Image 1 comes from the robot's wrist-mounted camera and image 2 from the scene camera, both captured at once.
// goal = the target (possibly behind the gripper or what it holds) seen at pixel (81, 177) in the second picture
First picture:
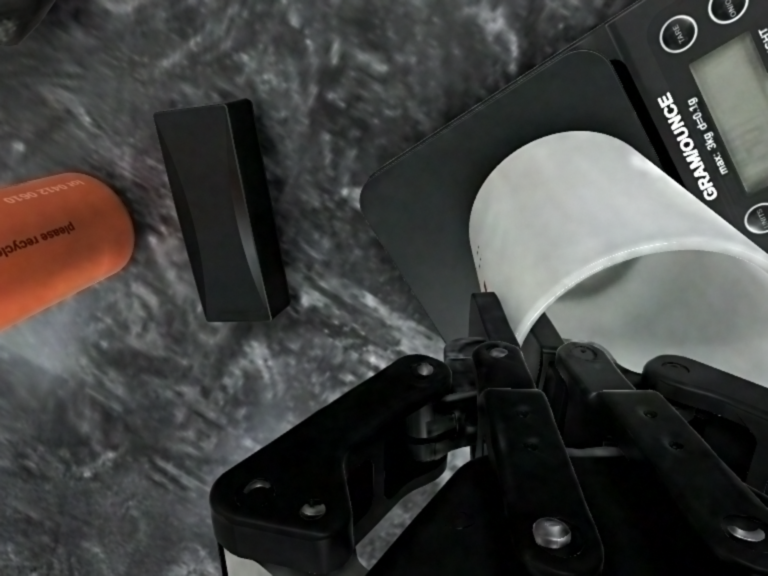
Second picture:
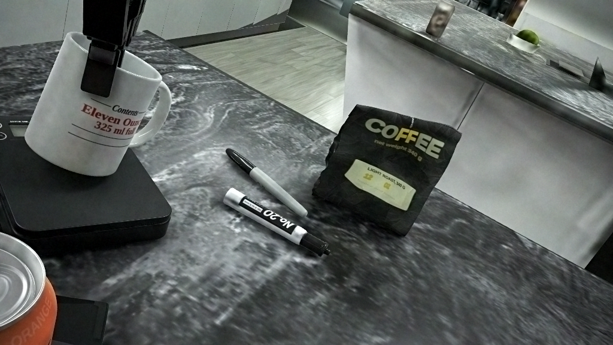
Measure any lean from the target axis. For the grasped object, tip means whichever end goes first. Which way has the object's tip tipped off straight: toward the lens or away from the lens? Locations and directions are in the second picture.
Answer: Toward the lens, by 9.5°.

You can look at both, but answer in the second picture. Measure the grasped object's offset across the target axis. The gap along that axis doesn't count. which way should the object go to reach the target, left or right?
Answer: right

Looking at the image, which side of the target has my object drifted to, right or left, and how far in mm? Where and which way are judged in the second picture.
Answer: Left, 11 mm

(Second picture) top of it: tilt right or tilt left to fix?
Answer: left

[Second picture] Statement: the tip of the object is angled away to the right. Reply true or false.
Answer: false

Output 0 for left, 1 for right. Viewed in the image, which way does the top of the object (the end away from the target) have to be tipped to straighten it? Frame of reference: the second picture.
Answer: 0

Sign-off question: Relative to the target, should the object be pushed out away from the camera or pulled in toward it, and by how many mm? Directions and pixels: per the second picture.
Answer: In toward the camera, 15 mm

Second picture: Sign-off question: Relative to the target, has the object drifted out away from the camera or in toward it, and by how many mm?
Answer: Out away from the camera, 15 mm
